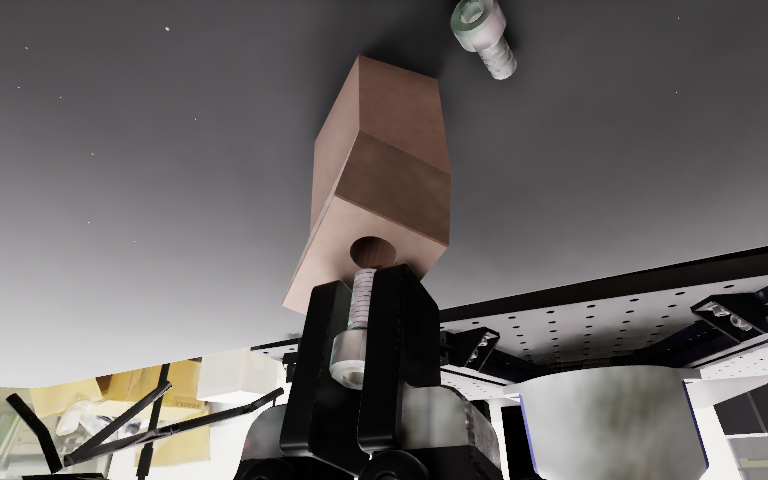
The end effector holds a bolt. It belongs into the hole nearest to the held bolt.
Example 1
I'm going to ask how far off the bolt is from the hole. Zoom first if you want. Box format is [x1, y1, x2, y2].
[290, 180, 540, 430]
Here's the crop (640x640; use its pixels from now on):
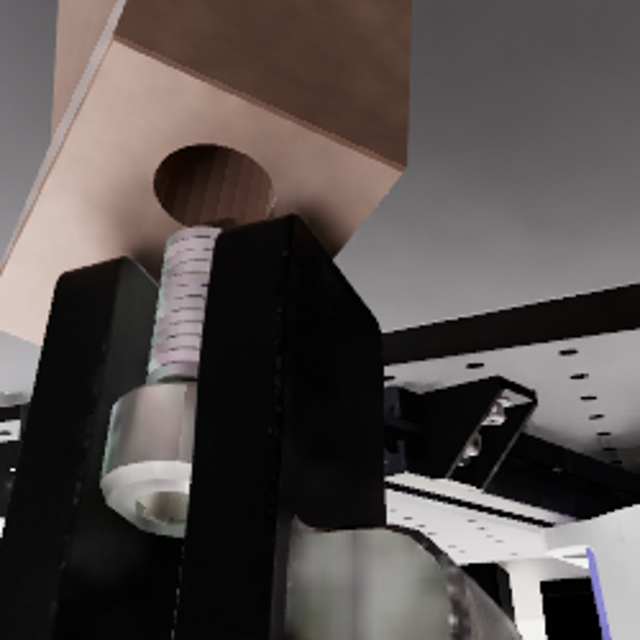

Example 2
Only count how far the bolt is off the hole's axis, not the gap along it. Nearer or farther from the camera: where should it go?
nearer

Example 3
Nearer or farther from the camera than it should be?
farther

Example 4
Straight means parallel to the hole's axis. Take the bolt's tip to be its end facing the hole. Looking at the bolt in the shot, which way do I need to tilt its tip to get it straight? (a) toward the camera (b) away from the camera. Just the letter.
b

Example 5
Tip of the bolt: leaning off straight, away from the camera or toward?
Toward

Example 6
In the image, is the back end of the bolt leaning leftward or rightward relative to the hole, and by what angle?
Rightward, 4.9°

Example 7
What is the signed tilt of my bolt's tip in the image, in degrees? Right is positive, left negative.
-4.9°
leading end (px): (206, 251)
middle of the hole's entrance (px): (213, 191)
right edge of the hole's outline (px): (273, 204)
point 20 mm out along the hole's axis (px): (173, 368)
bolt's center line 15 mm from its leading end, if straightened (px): (178, 381)
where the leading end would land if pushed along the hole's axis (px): (208, 243)
